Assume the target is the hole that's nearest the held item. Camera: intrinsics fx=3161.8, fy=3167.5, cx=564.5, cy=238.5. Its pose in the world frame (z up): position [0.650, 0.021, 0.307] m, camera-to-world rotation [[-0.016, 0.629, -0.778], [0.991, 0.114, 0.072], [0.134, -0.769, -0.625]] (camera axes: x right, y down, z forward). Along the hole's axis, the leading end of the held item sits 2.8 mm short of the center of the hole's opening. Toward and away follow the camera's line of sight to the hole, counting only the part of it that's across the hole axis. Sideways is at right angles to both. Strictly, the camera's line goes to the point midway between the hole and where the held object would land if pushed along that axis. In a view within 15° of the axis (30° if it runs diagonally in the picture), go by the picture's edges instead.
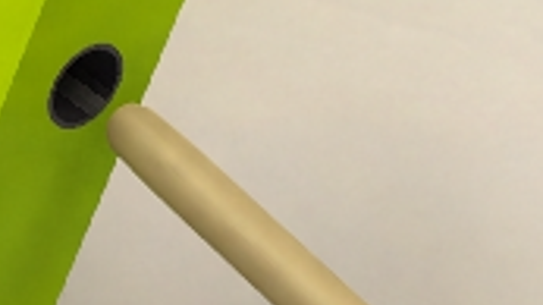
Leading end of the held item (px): (122, 120)
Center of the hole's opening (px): (85, 86)
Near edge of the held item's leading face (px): (109, 111)
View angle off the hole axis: 54°
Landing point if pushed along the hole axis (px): (97, 102)
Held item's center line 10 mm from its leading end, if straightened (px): (214, 188)

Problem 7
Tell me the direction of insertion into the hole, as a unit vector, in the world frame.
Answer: [-0.67, -0.74, 0.00]

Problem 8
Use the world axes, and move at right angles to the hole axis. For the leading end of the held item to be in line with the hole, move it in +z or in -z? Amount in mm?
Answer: 2.0 mm +z

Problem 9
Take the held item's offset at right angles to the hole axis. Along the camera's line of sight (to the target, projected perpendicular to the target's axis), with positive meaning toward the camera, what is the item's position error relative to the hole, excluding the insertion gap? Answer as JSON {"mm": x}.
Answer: {"mm": -2.3}

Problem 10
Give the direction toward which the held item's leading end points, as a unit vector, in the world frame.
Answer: [-0.70, -0.71, 0.09]

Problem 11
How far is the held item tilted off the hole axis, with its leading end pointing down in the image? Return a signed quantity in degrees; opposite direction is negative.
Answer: -6

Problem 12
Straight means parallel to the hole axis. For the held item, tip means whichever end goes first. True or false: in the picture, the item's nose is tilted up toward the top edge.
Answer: True
